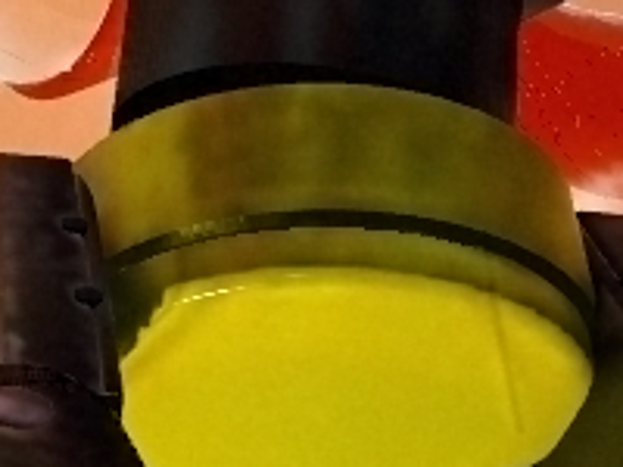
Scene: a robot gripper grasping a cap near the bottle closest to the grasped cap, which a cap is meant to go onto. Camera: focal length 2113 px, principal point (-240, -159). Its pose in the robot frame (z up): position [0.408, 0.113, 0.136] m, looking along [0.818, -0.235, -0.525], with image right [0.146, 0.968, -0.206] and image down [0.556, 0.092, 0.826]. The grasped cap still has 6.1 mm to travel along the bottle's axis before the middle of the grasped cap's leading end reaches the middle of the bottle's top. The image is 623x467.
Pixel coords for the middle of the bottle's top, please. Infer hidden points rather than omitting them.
(308, 157)

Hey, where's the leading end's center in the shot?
(304, 227)

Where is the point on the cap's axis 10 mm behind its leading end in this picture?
(314, 344)

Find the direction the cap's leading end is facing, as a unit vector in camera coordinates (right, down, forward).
[0.09, -0.76, 0.65]

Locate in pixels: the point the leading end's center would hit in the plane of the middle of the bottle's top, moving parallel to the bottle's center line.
(310, 156)

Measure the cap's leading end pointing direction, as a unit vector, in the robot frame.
[0.12, -0.13, -0.98]

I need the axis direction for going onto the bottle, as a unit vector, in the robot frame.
[0.00, 0.00, -1.00]

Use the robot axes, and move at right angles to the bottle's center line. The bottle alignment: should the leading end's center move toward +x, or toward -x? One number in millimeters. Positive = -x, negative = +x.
-0.2

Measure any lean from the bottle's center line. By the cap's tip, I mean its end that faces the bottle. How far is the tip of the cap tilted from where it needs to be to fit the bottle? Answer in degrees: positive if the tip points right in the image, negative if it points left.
-8°

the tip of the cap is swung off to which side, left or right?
left

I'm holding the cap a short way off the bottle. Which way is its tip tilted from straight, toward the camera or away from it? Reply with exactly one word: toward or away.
away

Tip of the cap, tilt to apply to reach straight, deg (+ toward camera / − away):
7°

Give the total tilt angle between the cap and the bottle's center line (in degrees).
11
